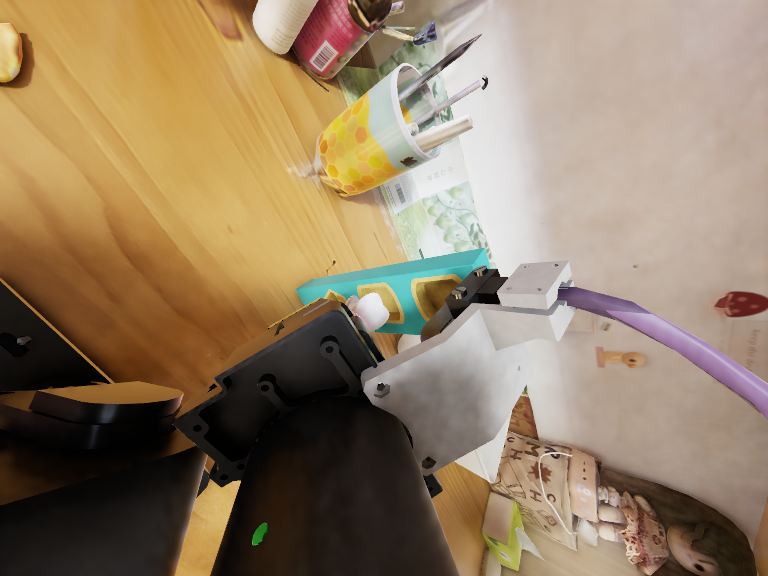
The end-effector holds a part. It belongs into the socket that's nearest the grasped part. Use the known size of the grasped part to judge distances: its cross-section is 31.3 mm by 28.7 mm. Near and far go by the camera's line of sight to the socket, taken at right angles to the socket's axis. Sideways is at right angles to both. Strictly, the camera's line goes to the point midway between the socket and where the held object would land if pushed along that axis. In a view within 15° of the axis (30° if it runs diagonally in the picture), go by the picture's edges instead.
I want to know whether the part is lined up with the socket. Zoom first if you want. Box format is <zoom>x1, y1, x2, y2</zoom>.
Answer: <zoom>330, 240, 430, 340</zoom>
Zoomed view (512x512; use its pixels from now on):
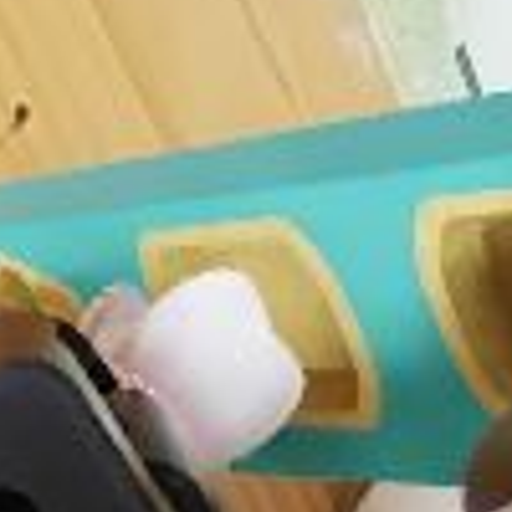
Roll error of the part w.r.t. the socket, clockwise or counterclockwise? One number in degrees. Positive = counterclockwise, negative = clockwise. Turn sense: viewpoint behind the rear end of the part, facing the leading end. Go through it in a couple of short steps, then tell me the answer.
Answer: Across its leading end, its midline runs from (182, 273) to (250, 386)
Matched to the socket, that would run from (186, 273) to (246, 386)
So it's rolled about 5° counterclockwise
Final answer: 5
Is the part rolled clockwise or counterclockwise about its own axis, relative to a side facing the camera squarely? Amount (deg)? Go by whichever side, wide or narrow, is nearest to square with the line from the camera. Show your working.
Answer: Across its leading end, its midline runs from (182, 273) to (250, 386)
Square to the camera, that would run from (168, 281) to (266, 381)
So it's rolled about 24° clockwise
Final answer: 24 degrees clockwise
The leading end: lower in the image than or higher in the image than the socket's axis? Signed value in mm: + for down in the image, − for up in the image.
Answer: -4.1
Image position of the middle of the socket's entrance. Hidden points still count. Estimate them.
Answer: (256, 329)
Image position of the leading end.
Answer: (217, 331)
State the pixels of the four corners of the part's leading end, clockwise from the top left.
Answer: (126, 282), (245, 264), (315, 384), (192, 388)
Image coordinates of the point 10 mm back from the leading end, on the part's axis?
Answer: (178, 368)
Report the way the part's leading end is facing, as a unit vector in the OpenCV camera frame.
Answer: [0.58, -0.55, 0.60]
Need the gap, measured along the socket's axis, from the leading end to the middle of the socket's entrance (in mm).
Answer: 4.8
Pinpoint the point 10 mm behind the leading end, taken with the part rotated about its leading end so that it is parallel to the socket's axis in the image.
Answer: (180, 366)
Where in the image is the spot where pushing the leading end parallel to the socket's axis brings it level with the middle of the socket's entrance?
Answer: (234, 315)
